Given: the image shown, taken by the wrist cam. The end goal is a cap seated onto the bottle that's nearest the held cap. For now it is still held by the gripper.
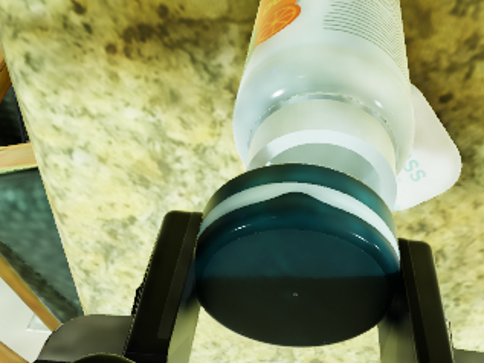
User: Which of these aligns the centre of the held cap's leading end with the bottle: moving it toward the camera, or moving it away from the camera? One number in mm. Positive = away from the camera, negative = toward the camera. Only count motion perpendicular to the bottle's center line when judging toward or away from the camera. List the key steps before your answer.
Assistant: Leading end at [299, 239], bottle at [320, 194]
Gap along the axis ≈ 25.1 mm
Pushed straight on, it lands at [307, 162]
Its miss has a component of 30.0 px toward the camera
Scale that way ≈ 3.17 px/mm
Offset = 30.0 / 3.17 = 9.5 mm
=> 9.5

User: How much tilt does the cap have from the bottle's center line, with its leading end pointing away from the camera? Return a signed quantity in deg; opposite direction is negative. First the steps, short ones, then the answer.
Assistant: If it were straight, the cap would be seen about 46° from end-on
It's seen about 46° from end-on
Its rear end leans 46 - 46 = 0°
=> 0
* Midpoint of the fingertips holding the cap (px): [297, 255]
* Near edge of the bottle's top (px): [326, 129]
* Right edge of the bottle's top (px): [396, 201]
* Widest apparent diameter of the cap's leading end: 197 px
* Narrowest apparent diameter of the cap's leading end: 136 px
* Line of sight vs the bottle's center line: 42°
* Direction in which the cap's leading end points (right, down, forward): [0.01, -0.75, 0.66]
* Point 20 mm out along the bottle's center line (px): [316, 253]
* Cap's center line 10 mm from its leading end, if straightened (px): [295, 275]
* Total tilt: 1°
